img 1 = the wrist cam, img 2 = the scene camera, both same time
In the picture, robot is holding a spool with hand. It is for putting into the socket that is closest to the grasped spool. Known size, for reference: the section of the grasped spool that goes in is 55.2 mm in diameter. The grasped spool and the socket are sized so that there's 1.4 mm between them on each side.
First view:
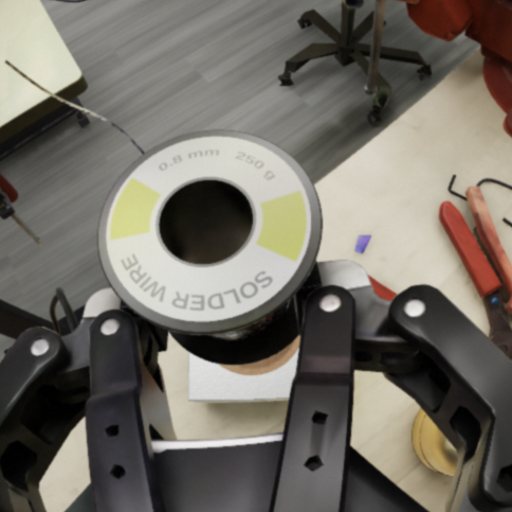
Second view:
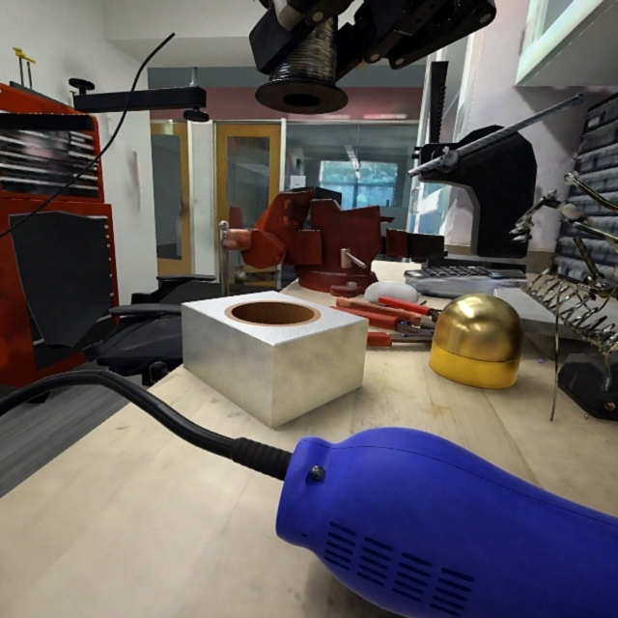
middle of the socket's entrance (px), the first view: (251, 324)
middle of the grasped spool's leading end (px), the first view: (235, 288)
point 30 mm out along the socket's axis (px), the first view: (247, 315)
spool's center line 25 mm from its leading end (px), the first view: (225, 263)
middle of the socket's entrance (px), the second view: (273, 311)
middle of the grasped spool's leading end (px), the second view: (301, 100)
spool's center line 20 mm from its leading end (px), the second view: (303, 62)
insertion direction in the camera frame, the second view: [-0.06, 0.96, 0.26]
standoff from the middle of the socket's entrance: 132.2 mm
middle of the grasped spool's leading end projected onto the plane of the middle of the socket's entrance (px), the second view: (291, 314)
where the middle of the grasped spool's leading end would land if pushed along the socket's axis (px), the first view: (261, 342)
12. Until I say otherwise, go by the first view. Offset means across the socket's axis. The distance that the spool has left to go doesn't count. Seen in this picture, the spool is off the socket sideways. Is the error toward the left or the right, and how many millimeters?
Toward the right, 6.0 mm
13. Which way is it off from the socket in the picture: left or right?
Right
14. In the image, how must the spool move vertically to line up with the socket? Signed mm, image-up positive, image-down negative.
+12.3 mm
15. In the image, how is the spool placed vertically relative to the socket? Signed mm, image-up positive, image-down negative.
-12.3 mm
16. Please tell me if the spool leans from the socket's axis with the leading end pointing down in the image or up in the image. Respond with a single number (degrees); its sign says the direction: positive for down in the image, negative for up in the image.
2
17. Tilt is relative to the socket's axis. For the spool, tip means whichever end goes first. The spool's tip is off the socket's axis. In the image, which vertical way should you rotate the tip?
Up
